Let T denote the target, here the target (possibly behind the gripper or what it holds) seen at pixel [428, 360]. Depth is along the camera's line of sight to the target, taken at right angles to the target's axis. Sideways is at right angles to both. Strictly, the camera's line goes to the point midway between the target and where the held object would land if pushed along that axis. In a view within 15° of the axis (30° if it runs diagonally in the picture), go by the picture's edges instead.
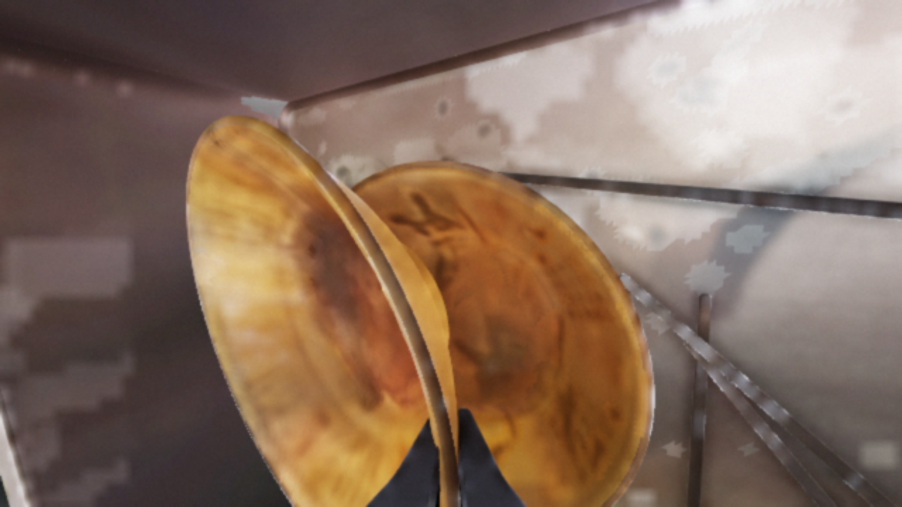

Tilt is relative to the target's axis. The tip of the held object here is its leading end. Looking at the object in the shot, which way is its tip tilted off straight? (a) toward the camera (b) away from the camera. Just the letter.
a
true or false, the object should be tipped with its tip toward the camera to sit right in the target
false
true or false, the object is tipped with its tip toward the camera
true
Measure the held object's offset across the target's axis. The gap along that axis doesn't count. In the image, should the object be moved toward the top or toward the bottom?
Bottom
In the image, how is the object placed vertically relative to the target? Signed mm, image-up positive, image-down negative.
+33.1 mm
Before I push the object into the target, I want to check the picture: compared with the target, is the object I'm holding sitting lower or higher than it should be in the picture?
higher
